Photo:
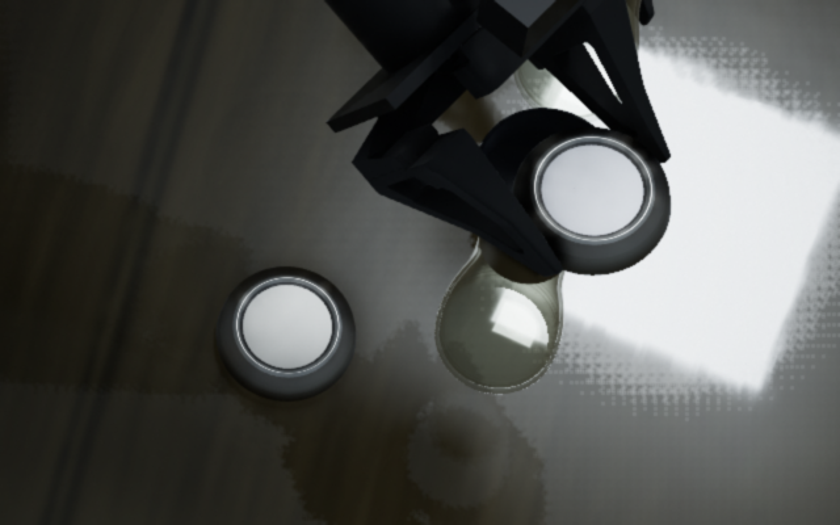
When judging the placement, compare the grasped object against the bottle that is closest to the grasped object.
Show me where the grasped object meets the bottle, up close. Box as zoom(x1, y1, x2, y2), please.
zoom(350, 0, 760, 410)
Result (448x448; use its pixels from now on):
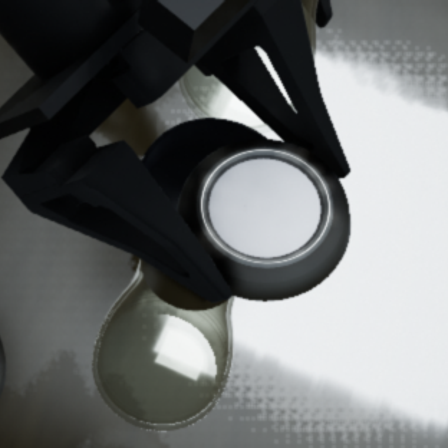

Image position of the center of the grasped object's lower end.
[262, 223]

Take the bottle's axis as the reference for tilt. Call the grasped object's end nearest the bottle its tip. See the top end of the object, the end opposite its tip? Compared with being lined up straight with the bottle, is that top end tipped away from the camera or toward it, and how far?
Away from the camera, 3 degrees.

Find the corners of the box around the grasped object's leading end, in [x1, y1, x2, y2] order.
[175, 146, 350, 302]

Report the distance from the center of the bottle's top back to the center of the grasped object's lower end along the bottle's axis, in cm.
0.55 cm

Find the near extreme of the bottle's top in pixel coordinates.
[191, 261]

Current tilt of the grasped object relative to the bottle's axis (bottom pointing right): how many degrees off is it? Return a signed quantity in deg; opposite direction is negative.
+6

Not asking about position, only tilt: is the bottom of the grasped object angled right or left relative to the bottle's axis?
Right

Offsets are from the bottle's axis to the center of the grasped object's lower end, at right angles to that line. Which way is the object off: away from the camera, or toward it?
toward

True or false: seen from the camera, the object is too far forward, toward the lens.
True

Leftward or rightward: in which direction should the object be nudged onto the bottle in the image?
Leftward

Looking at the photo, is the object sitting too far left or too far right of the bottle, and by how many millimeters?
Too far right, 20.2 mm

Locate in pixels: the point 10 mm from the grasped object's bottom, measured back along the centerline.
[264, 210]

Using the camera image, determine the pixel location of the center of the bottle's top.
[215, 190]

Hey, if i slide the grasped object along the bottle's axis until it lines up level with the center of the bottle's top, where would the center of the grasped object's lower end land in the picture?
[260, 229]

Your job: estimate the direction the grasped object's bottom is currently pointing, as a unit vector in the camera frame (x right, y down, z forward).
[-0.01, 0.44, 0.90]
